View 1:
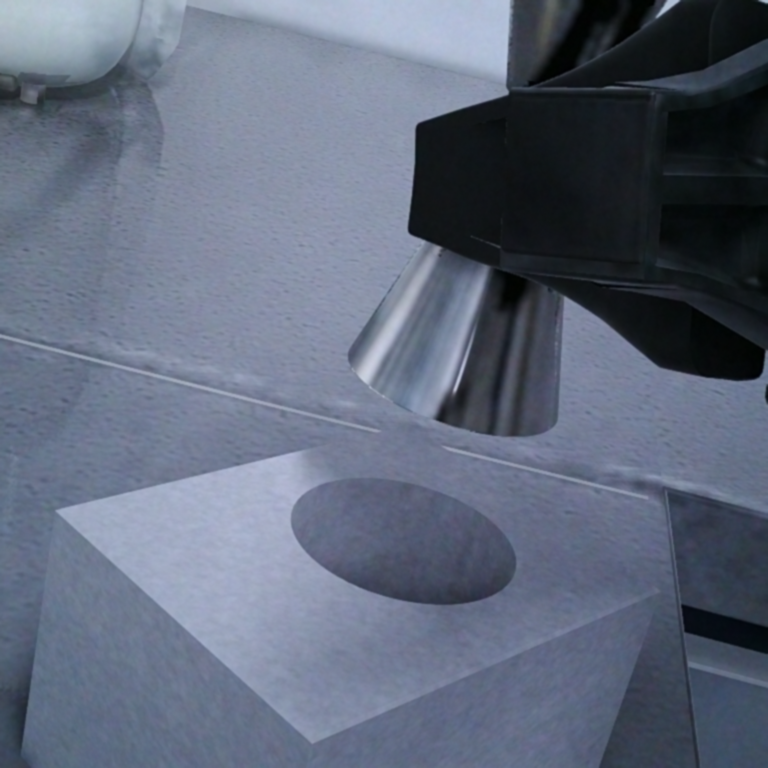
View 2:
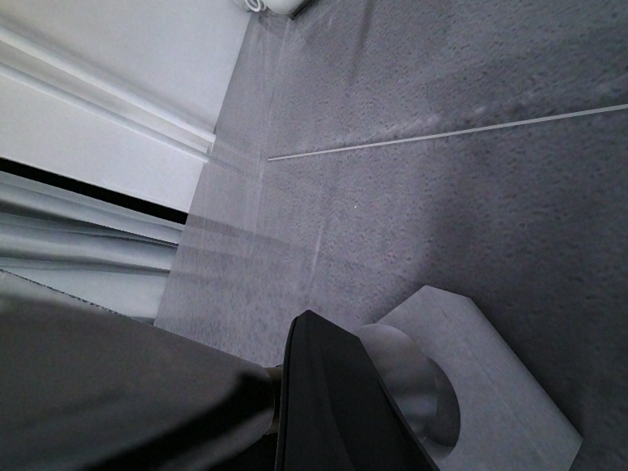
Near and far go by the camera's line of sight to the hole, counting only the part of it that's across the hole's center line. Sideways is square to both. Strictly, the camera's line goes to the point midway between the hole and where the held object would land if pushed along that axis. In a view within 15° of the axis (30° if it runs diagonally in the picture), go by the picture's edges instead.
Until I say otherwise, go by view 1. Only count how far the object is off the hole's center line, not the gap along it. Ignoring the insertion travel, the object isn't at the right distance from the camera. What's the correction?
Bring it closer to the camera.

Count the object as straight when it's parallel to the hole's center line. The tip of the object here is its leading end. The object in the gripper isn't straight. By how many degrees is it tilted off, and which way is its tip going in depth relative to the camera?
3°, tip toward the camera

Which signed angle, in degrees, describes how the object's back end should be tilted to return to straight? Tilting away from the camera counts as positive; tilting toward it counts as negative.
-3°

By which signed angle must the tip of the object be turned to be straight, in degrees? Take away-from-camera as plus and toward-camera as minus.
+3°

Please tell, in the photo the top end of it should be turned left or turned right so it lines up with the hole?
left

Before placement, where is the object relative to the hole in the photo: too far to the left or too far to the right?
It's too far to the right.

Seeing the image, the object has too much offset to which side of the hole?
The right

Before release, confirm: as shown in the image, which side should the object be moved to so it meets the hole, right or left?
Left
